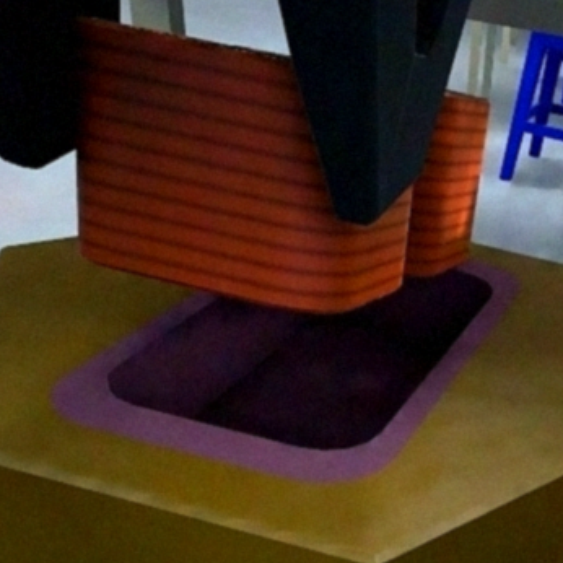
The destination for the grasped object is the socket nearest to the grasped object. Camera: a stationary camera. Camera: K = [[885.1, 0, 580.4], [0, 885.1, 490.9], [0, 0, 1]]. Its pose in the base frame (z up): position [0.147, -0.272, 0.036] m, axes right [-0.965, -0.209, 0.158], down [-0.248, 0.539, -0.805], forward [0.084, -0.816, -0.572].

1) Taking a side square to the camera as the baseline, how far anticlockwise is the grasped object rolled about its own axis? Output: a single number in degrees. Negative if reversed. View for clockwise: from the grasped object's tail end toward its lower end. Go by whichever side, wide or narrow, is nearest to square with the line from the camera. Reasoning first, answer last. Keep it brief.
Across its lower end, its midline runs from (197, 231) to (419, 284)
Square to the camera, that would run from (178, 239) to (425, 274)
So it's rolled about 25° clockwise
=> -25

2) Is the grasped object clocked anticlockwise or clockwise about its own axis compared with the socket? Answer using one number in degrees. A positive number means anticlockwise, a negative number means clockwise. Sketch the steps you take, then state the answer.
Across its lower end, its midline runs from (197, 231) to (419, 284)
Matched to the socket, that would run from (197, 231) to (419, 284)
So it's rolled about 0°
=> 0

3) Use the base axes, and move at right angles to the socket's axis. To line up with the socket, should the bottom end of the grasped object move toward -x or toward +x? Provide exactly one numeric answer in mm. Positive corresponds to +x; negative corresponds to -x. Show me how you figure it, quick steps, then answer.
Move to the right ≈ 2.6 mm, along [-0.90, -0.44, 0.00]
Move away from the viewer ≈ -4.1 mm, along [0.44, -0.90, 0.00]
x: 2.6 × -0.9 + -4.1 × 0.44 = -4.1 mm
=> -4.1

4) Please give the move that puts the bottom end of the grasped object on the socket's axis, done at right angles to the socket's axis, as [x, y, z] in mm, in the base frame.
[-4.2, 2.6, 0.0]

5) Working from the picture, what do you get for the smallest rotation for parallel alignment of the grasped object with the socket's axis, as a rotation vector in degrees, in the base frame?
[-12, 0, 0]

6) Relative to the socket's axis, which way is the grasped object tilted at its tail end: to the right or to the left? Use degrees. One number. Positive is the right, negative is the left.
5

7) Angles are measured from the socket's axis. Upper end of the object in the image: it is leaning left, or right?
right

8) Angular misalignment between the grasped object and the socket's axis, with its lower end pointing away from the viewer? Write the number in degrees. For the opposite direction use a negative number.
-11

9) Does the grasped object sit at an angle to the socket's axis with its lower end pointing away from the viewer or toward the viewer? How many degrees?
toward, 11°

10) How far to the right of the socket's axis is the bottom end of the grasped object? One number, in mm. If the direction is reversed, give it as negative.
-2.6

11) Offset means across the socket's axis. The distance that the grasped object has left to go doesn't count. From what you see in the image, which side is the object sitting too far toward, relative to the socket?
The left

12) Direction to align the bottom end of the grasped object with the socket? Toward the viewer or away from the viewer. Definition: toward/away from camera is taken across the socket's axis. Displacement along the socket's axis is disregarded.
toward

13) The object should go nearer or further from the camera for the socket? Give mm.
Nearer, 4.1 mm.

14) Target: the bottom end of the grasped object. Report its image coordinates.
(307, 257)

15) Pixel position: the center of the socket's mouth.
(329, 326)

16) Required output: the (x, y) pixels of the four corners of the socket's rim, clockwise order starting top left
(77, 390), (311, 235), (503, 281), (356, 463)

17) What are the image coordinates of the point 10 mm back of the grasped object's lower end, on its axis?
(313, 175)

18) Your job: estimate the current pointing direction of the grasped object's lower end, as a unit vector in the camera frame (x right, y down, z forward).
[-0.19, 0.90, 0.39]

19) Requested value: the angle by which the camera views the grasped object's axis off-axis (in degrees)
79°

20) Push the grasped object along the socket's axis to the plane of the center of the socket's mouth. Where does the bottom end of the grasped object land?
(308, 311)

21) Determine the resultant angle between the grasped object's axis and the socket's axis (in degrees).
12°
